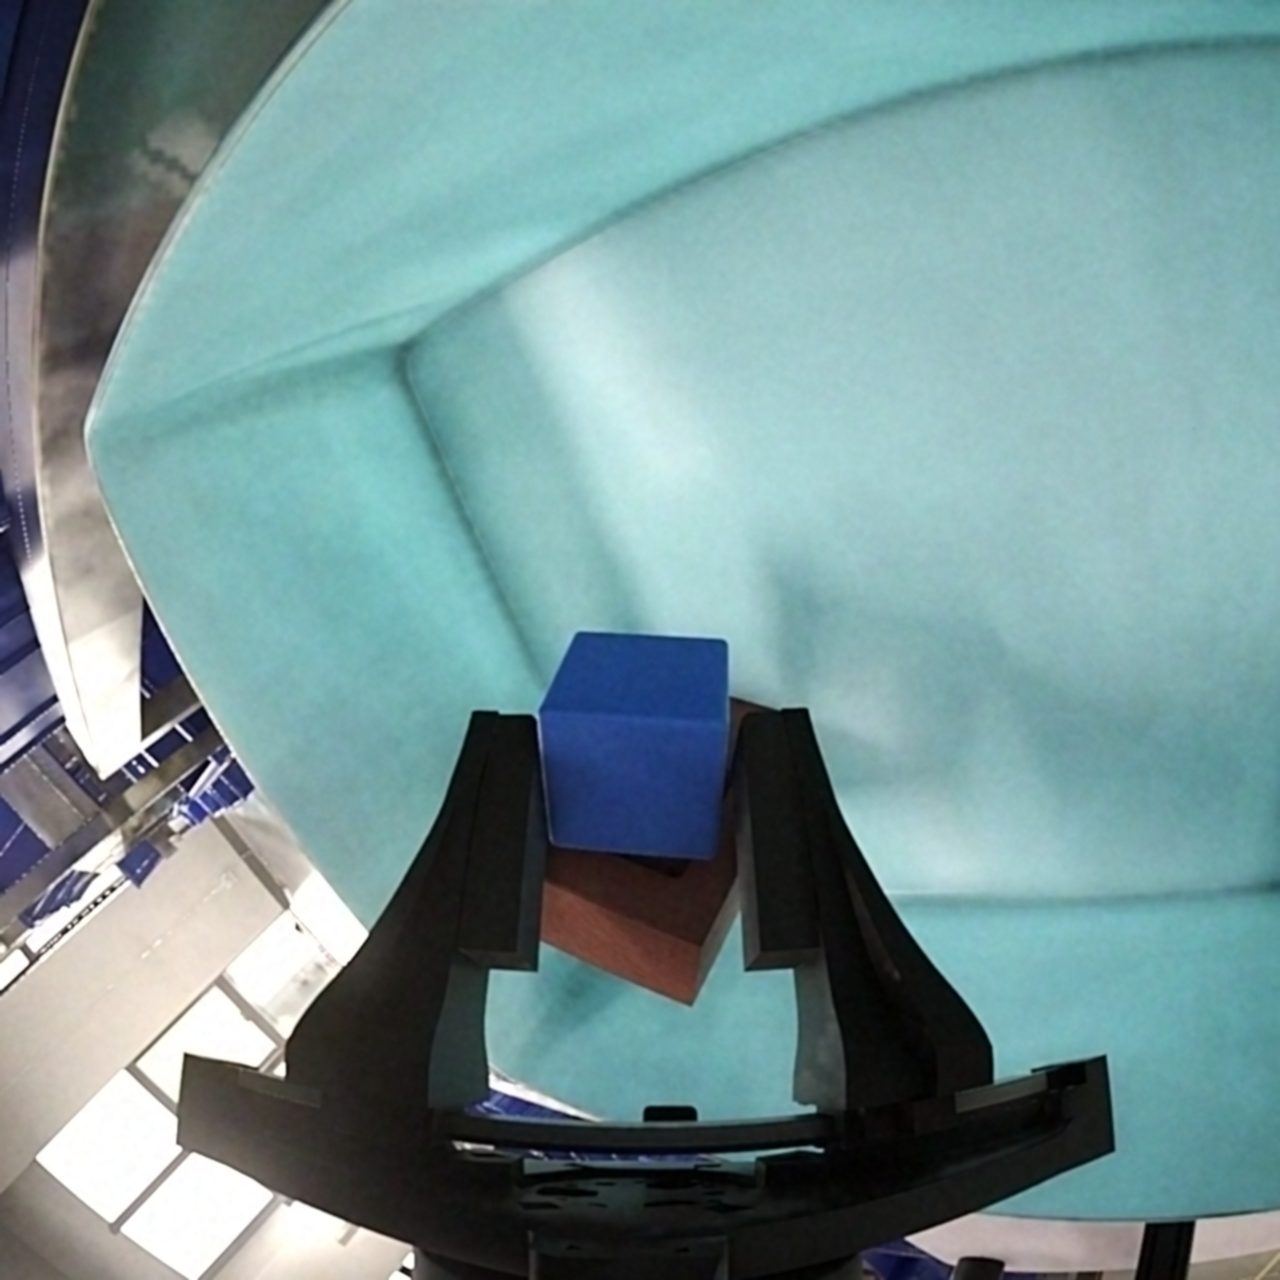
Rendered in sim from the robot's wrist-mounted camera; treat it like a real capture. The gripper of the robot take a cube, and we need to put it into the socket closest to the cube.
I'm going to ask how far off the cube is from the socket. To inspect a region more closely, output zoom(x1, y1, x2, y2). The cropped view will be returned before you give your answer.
zoom(410, 590, 930, 1110)
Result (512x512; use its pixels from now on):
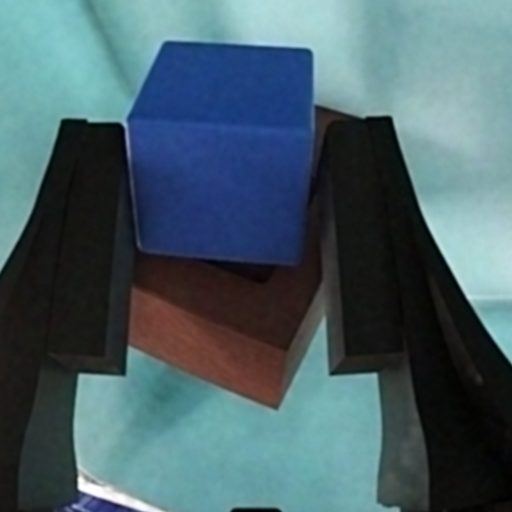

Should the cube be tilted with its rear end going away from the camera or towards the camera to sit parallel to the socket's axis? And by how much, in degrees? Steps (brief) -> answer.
If it were straight, the cube would be seen about 42° from end-on
It's seen about 49° from end-on
Its rear end leans 49 - 42 = 7° away from the camera, so its leading end points towards the camera
Answer: 7 degrees towards

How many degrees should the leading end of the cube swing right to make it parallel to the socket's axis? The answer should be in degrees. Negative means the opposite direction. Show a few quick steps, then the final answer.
Leading end at (227, 210)
30 mm back along its center line: (228, 95)
If it were straight, that would be at (228, 105)
The difference has a component of 0.3 px left
At about 5.07 px/mm, that's 0.3 / 5.07 = 0.1 mm
Its rear end leans asin(0.1 / 30) = 0° that way
Answer: 0

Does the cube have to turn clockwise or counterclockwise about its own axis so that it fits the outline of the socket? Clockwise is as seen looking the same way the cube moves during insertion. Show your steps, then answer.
Across its leading end, its midline runs from (154, 203) to (303, 215)
Matched to the socket, that would run from (163, 188) to (298, 231)
So it's rolled about 19° counterclockwise
Answer: clockwise

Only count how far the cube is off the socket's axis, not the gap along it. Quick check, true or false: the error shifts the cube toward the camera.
True

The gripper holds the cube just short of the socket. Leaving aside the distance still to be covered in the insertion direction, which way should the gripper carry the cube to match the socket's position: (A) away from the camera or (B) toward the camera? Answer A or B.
A

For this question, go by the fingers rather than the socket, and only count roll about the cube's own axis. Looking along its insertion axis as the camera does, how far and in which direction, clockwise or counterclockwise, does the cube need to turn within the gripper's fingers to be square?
It needs to turn 6° counterclockwise in the fingers.

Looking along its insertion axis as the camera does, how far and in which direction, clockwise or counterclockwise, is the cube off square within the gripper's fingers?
It's 6° clockwise off square in the fingers.

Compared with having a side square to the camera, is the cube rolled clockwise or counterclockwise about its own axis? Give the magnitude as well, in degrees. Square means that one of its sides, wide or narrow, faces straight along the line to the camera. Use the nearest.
7 degrees clockwise

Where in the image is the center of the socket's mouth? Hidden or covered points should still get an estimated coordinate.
(227, 204)

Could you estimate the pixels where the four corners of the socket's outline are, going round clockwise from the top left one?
(196, 138), (323, 179), (265, 286), (122, 228)

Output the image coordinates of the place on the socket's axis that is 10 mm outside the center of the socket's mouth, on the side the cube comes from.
(227, 175)

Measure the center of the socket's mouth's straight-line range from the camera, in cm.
15.9 cm

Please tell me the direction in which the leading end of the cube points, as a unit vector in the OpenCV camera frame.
[0.00, 0.90, 0.44]

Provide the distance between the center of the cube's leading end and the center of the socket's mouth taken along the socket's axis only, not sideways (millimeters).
9.4

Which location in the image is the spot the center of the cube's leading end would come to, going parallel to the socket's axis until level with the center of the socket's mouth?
(227, 236)
